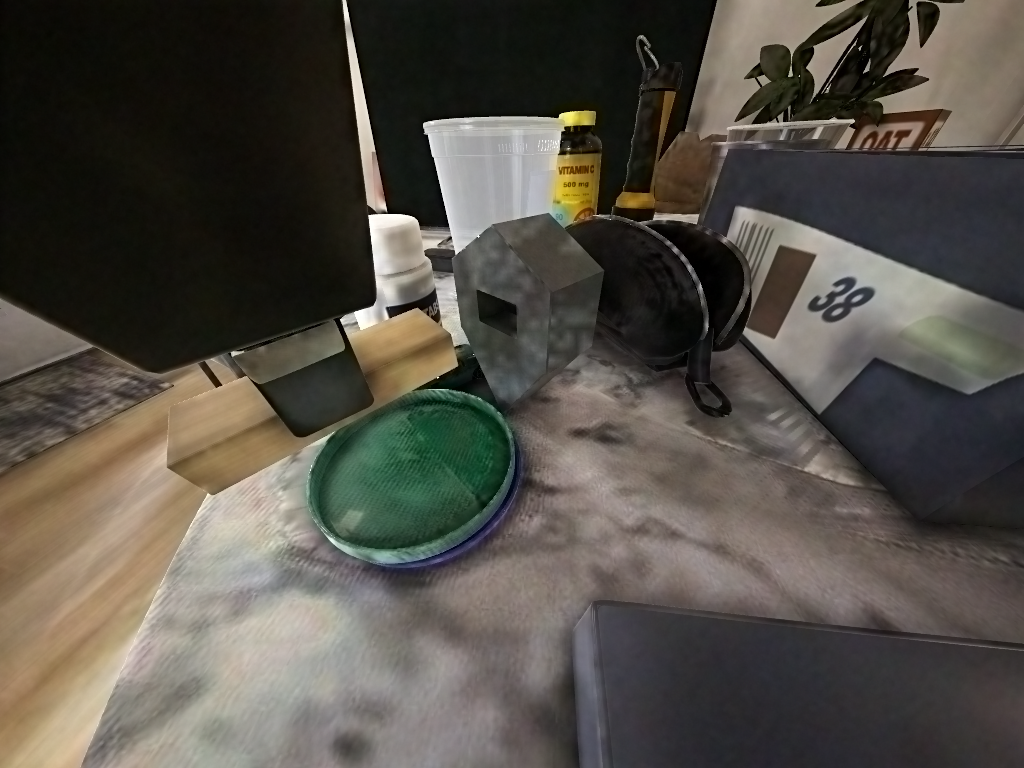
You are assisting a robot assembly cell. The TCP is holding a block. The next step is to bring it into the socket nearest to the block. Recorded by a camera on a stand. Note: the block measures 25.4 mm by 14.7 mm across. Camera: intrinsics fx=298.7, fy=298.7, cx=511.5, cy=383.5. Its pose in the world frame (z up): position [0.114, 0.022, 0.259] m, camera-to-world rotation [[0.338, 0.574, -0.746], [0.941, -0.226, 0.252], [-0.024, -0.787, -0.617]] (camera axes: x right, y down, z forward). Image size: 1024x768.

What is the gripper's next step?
Swing the block's tail end 2.2° up in the image and 6.1° closer to the camera, pivoting on its leading end. Turn it 3.0° counterclockwise, as seen from its tail end. Move the block 0.7 mm down in the image and 6.3 mm farther from the camera. Then guide it straight in.

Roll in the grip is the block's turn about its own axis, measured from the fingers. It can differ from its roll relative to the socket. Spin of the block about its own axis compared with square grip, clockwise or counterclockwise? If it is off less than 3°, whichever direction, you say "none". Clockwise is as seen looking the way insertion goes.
counterclockwise

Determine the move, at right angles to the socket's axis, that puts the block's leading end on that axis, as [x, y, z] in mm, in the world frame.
[-4.6, -2.0, -3.8]

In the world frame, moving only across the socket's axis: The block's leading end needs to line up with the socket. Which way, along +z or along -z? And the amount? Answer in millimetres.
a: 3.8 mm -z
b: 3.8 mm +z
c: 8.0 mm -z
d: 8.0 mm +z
a

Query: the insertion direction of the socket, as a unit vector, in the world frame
[-0.40, 0.92, 0.00]

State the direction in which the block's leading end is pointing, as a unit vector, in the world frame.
[-0.33, 0.94, 0.09]

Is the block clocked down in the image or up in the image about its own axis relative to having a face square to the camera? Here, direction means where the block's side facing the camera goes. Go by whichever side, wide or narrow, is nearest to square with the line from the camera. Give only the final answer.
down

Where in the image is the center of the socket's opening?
(496, 313)

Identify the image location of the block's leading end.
(437, 336)

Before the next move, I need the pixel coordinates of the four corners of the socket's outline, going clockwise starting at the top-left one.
(476, 289), (516, 305), (517, 339), (479, 320)

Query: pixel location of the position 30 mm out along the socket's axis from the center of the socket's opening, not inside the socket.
(440, 337)

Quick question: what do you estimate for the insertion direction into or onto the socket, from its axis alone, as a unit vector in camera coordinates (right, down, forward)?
[0.72, -0.44, 0.53]

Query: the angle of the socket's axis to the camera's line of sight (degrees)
54.6°

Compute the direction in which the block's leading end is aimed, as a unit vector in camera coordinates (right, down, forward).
[0.77, -0.47, 0.43]

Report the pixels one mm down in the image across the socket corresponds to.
2.2

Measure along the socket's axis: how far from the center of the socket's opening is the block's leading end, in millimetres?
33.5 mm

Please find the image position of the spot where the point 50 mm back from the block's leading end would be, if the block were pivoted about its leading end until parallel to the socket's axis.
(290, 396)

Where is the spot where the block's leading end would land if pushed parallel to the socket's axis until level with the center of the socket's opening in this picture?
(503, 309)
